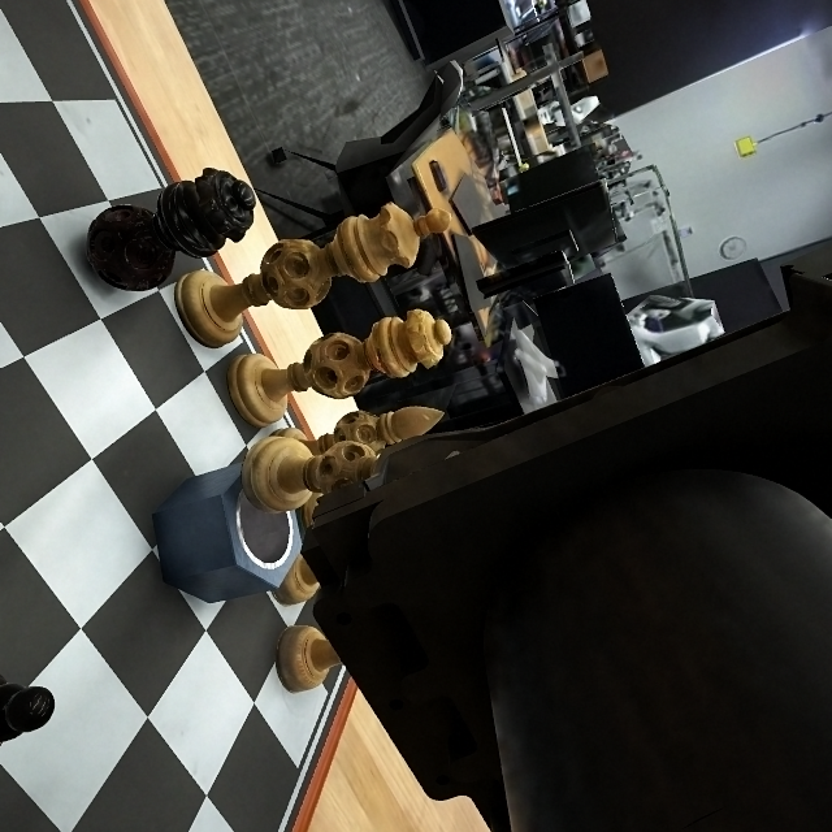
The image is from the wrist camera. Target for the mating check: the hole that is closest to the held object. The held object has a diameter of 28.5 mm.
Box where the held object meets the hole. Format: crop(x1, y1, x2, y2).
crop(130, 380, 440, 690)
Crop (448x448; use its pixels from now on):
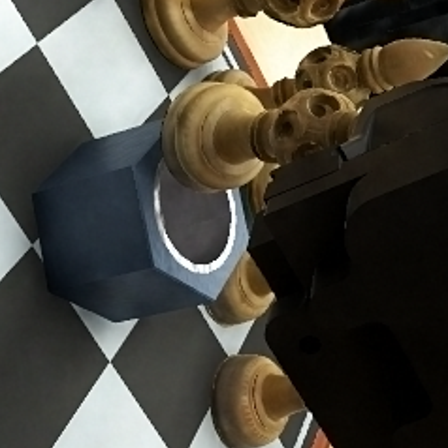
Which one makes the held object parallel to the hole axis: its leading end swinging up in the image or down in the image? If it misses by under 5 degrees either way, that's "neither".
Down
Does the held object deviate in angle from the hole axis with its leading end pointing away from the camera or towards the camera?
Away
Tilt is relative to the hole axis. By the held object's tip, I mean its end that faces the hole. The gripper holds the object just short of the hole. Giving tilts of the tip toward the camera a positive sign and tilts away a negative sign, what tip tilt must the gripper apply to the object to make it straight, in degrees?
+21°
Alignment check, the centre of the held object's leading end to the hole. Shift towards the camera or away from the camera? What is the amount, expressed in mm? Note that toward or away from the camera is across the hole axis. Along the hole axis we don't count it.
Away, 5 mm
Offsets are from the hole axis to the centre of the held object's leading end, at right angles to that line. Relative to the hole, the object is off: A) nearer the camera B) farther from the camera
A
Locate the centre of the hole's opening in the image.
x=196, y=206
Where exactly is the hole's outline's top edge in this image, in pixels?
x=182, y=149
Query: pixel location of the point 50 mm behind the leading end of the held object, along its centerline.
x=343, y=132
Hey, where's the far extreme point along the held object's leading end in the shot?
x=252, y=129
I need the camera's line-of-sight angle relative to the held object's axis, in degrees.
35 degrees
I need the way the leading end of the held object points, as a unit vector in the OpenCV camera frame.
[-0.74, 0.08, 0.66]
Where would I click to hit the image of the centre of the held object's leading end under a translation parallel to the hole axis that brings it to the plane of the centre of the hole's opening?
x=168, y=148
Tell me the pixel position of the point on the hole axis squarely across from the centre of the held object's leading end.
x=235, y=196
